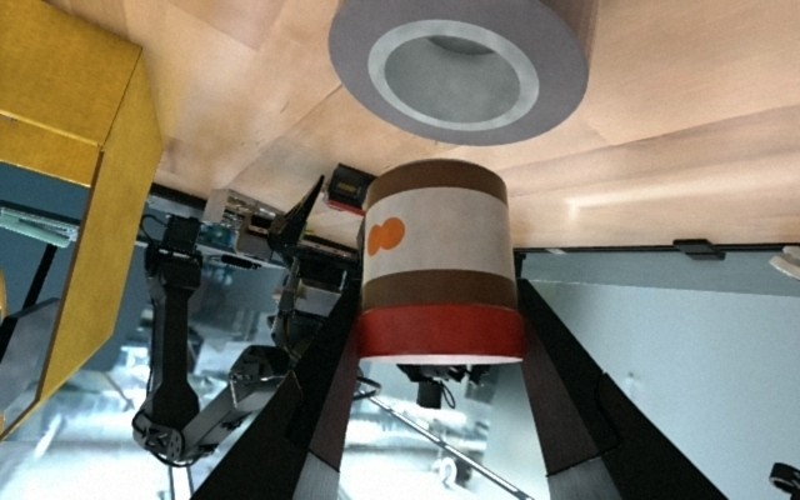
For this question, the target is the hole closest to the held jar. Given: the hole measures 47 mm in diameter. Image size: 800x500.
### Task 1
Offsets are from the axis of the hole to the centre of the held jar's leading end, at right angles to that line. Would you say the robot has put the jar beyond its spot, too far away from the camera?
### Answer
No
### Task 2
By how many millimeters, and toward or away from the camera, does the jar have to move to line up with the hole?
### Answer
2.4 mm away from the camera.
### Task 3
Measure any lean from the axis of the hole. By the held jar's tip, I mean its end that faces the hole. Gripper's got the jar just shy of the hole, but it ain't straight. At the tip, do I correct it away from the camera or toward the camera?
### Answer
Toward
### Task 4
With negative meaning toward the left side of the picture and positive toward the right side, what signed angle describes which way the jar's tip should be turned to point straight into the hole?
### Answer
+12.8°
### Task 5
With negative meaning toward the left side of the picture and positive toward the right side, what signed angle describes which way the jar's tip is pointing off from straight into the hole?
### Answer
-12.8°
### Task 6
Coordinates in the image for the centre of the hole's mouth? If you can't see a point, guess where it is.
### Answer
(450, 86)
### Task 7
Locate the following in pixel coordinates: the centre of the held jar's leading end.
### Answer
(435, 192)
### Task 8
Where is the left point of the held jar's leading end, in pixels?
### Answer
(368, 190)
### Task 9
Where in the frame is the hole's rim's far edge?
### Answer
(443, 120)
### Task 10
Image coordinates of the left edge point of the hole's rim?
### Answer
(384, 72)
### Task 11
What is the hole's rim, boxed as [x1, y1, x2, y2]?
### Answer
[384, 35, 520, 123]
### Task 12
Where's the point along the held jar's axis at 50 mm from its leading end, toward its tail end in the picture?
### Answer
(439, 353)
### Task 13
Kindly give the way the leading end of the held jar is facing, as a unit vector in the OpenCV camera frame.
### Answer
[0.01, -0.94, 0.33]
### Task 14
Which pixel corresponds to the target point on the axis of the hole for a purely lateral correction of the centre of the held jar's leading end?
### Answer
(425, 192)
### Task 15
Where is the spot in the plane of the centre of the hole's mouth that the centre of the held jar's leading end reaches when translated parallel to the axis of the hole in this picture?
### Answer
(460, 84)
